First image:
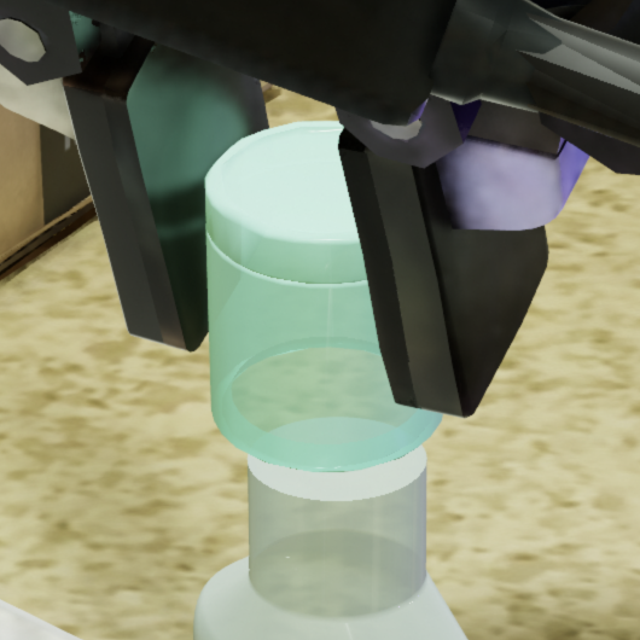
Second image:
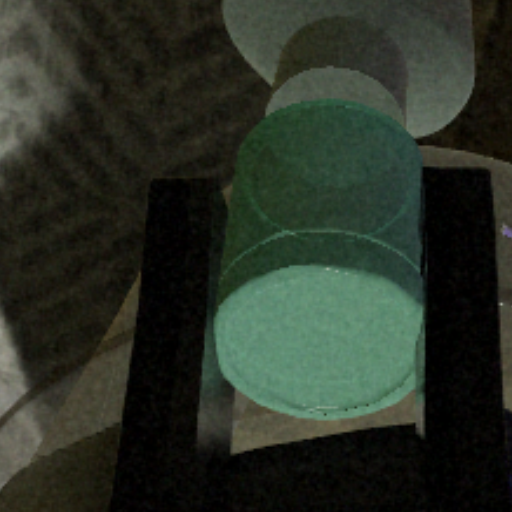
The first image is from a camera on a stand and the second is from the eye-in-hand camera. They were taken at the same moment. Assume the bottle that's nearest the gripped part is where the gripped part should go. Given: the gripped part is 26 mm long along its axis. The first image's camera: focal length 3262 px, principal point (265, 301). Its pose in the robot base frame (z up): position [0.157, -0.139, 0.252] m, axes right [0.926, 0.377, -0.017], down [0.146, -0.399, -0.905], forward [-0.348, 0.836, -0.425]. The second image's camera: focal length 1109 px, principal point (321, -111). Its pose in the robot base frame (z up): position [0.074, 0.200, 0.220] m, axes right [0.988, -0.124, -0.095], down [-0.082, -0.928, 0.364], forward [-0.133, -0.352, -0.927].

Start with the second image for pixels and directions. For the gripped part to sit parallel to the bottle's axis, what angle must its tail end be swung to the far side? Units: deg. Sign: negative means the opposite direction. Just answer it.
-6
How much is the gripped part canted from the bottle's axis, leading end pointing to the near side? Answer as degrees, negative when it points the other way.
+6
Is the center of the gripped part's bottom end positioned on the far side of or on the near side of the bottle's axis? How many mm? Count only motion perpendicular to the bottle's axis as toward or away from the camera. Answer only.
far side, 2 mm
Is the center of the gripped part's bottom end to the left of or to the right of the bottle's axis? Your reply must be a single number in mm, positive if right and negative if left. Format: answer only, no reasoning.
0
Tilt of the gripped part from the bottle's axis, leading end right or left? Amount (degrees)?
left, 4°
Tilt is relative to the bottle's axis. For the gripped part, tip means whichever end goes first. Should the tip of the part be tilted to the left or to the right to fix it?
The tip should be tilted to the right.
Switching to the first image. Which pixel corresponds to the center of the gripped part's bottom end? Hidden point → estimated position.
(327, 406)
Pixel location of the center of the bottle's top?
(337, 457)
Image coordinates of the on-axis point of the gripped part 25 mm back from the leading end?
(325, 182)
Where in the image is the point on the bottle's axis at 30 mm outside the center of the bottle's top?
(334, 174)
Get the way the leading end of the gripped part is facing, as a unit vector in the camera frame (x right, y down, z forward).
[0.02, 0.85, 0.53]
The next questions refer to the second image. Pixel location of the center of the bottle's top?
(334, 128)
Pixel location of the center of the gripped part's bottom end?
(330, 171)
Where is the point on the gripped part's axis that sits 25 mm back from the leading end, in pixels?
(323, 344)
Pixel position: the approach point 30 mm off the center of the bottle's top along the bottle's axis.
(309, 298)
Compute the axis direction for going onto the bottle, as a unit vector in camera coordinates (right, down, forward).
[0.10, -0.36, 0.93]
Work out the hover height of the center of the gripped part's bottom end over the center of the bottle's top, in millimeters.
6 mm
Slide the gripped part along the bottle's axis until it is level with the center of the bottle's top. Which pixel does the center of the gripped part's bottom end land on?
(334, 140)
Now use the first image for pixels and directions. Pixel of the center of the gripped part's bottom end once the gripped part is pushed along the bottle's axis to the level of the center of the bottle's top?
(328, 465)
